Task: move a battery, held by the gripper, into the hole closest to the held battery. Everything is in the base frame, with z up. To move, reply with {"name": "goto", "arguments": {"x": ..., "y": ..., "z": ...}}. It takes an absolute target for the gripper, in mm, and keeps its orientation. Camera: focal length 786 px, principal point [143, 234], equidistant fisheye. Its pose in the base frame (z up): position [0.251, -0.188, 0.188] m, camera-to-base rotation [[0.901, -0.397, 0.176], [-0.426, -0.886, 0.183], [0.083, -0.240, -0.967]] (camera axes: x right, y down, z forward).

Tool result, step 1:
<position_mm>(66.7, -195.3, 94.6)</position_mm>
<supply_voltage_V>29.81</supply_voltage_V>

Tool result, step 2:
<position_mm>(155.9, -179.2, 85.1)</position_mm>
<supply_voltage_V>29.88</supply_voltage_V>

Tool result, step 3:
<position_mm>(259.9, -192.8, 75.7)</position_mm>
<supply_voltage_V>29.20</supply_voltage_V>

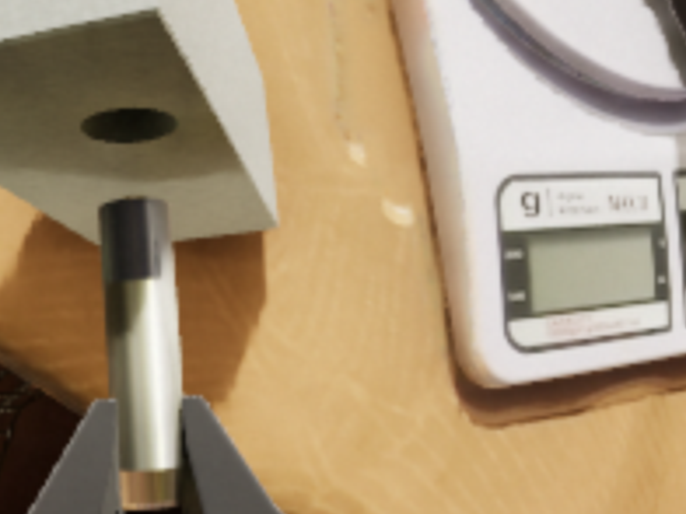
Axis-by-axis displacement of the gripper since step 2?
(104.0, -13.6, -9.4)
